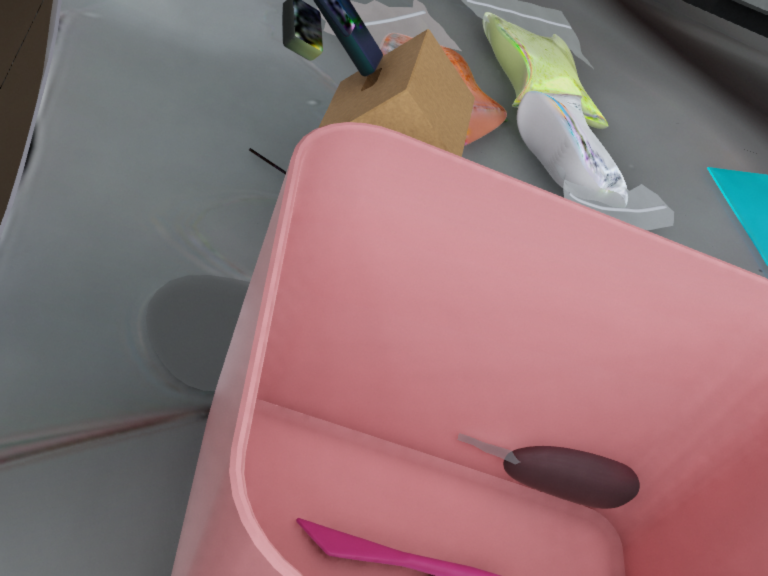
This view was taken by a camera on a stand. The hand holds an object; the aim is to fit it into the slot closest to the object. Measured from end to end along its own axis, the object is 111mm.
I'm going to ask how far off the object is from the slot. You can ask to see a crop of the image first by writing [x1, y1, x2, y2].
[320, 0, 460, 140]
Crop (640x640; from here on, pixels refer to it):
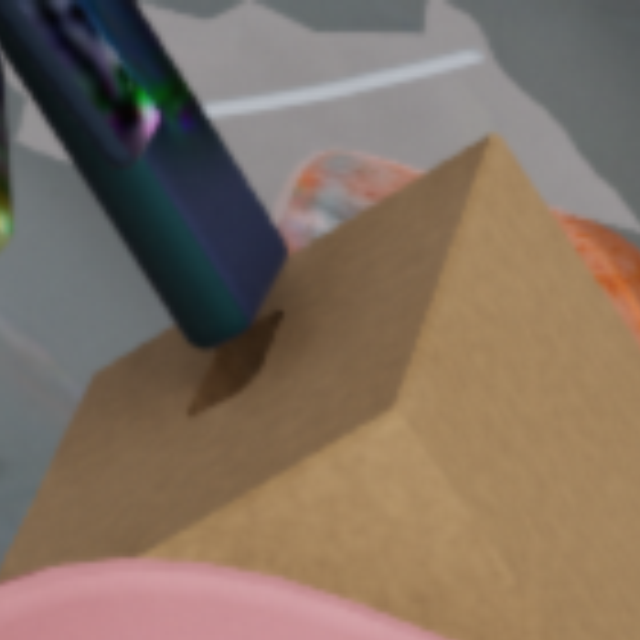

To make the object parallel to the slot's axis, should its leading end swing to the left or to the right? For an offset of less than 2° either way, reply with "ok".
Right

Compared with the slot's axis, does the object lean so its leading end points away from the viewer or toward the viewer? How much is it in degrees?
1° away

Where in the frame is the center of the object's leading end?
[248, 310]

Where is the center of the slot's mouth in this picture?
[235, 364]

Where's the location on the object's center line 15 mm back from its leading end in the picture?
[142, 140]

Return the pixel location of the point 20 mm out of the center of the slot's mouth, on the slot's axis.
[82, 146]

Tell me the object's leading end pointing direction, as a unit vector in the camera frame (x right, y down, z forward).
[0.52, 0.76, 0.39]

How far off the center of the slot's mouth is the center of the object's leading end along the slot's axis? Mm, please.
3.0 mm

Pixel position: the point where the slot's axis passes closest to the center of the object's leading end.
[213, 332]

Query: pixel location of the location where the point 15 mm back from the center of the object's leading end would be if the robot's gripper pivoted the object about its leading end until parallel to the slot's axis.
[133, 145]

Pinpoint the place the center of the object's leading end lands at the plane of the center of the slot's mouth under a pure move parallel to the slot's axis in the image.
[270, 342]

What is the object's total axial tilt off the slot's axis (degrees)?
3
